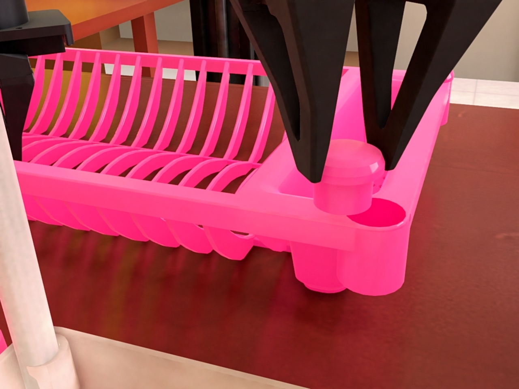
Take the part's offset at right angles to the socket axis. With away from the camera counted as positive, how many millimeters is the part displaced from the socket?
-9.4 mm

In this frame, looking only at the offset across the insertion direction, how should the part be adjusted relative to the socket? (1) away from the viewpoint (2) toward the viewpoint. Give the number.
1

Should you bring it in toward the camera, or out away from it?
Out away from it

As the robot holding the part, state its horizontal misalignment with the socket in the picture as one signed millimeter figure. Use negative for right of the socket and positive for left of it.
+12.8 mm

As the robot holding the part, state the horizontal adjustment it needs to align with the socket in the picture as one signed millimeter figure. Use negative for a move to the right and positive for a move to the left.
-12.8 mm
